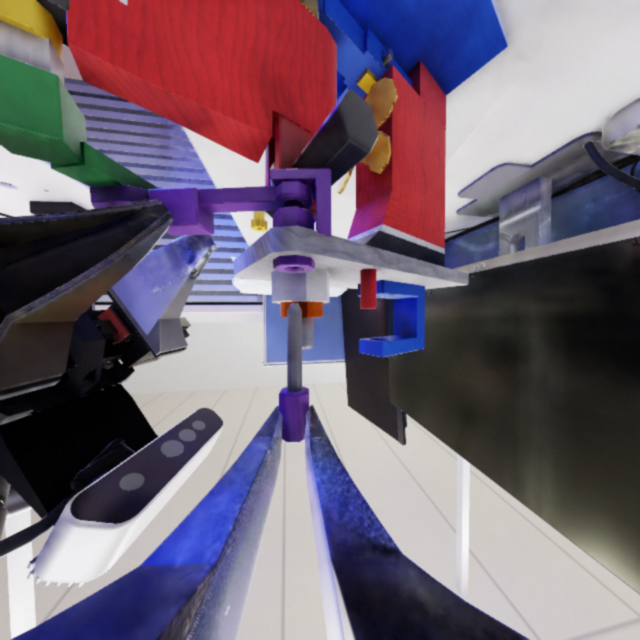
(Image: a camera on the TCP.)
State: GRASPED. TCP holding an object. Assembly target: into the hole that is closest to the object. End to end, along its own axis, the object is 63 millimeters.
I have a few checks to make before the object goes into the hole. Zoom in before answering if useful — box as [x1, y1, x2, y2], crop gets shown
[220, 230, 350, 360]
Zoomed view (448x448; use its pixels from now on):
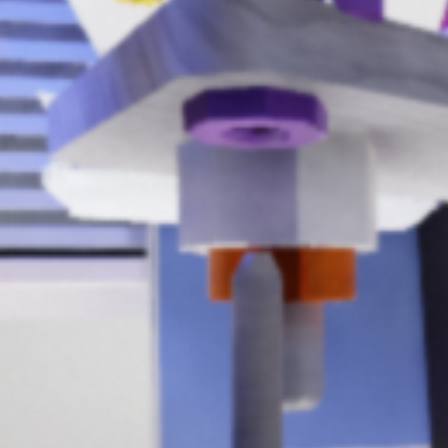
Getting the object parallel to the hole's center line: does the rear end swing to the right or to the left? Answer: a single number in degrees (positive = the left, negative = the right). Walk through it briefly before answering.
Leading end at [257, 253]
20 mm back along its center line: [257, 397]
If it were straight, that would be at [258, 396]
The difference has a component of 1.5 px to the left
At about 7.22 px/mm, that's 1.5 / 7.22 = 0.2 mm
Its rear end leans asin(0.2 / 20) = 1° that way, so its leading end points to the right
Answer: -1
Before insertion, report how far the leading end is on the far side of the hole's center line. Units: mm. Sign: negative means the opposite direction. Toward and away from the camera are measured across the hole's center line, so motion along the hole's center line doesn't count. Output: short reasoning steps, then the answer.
Leading end at [257, 253], hole at [256, 135]
Gap along the axis ≈ 15.9 mm
Pushed straight in, it lands at [255, 138]
Its miss has a component of 3.2 px further from the camera
Scale that way ≈ 1.56 px/mm
Offset = 3.2 / 1.56 = 2.1 mm
Answer: 2.1
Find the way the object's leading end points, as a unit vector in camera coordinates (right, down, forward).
[0.00, -1.00, 0.00]
